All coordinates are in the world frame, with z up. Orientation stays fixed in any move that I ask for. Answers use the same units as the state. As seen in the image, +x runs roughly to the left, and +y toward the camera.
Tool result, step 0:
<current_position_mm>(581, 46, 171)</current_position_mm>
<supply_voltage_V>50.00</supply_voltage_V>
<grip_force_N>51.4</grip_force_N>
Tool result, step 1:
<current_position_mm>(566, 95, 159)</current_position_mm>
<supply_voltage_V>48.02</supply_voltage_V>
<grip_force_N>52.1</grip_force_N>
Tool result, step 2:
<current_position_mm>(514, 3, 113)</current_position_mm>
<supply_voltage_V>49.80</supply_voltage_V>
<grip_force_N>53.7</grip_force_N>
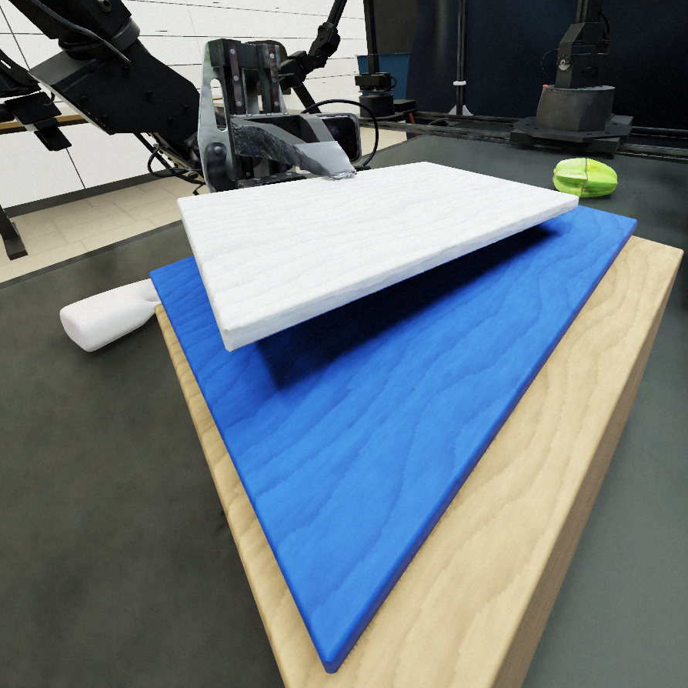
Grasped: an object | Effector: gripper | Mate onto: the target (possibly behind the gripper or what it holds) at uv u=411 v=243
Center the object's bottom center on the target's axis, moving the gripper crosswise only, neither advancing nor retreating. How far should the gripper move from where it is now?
(-11, 4, 0)
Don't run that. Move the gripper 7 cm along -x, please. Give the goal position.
(444, 3, 113)
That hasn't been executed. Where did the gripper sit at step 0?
(581, 46, 171)
